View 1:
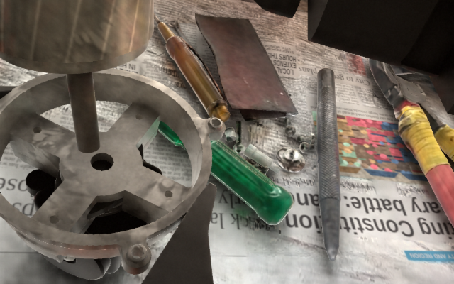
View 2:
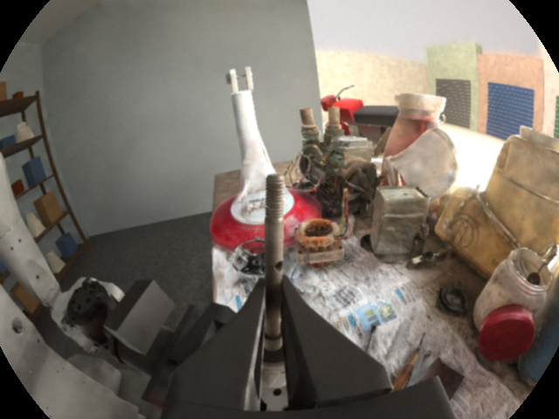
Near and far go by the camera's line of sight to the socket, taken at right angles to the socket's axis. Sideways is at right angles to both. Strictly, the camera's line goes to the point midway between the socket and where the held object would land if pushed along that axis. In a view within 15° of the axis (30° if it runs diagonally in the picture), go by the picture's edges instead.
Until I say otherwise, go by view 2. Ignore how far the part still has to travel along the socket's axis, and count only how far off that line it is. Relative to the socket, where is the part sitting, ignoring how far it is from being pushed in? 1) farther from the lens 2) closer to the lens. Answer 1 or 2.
1
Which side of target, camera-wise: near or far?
Far.
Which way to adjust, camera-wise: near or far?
Near.
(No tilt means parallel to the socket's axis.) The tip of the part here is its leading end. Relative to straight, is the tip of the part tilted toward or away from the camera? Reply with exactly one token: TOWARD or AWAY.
TOWARD
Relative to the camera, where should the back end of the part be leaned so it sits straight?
Toward the camera
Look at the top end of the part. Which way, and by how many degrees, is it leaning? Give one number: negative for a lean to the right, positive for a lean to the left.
-12.9°
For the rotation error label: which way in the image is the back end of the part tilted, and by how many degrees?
Right, 12.9°
